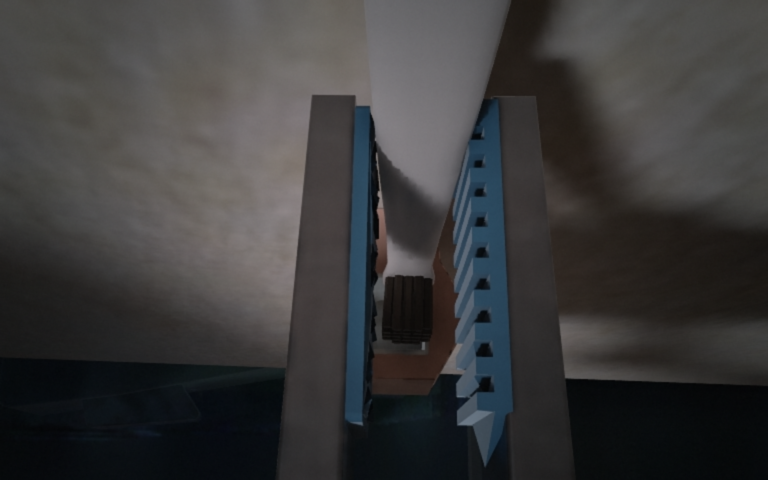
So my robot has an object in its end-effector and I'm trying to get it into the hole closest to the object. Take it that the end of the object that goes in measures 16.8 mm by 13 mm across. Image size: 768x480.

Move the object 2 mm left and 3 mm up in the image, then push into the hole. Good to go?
Yes. It's already straight, so go ahead.
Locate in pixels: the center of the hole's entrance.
(397, 312)
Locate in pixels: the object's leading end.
(406, 314)
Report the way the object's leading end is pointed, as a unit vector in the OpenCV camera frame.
[0.01, 0.32, 0.95]
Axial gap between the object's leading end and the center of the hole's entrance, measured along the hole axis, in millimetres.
Hard to tell when looking along the axis: probably 4 to 24 mm. A side view would help.
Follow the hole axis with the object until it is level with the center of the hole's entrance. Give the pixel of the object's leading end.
(406, 322)
